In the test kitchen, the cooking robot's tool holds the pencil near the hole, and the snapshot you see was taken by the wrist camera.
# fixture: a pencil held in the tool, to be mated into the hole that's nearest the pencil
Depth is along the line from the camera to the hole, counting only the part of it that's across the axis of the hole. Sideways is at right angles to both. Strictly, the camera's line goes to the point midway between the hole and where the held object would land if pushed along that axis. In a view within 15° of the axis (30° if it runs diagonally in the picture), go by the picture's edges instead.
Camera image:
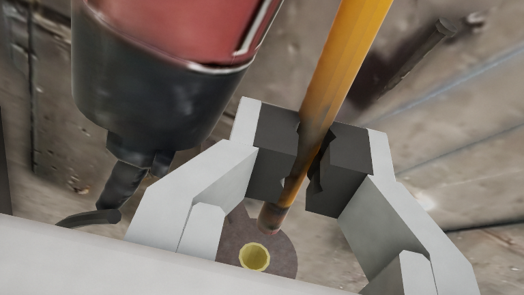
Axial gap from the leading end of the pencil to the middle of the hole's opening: 32.1 mm
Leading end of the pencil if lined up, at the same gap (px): (271, 216)
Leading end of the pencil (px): (267, 226)
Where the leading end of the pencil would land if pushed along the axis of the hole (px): (250, 266)
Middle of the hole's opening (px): (254, 257)
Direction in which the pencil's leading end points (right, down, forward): [-0.21, 0.65, 0.73]
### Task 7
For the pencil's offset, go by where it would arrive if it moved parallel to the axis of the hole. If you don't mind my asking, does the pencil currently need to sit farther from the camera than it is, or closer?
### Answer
farther
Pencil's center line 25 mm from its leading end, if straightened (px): (285, 183)
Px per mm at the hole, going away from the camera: 2.2
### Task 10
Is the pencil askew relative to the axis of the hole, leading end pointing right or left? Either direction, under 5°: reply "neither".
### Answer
neither
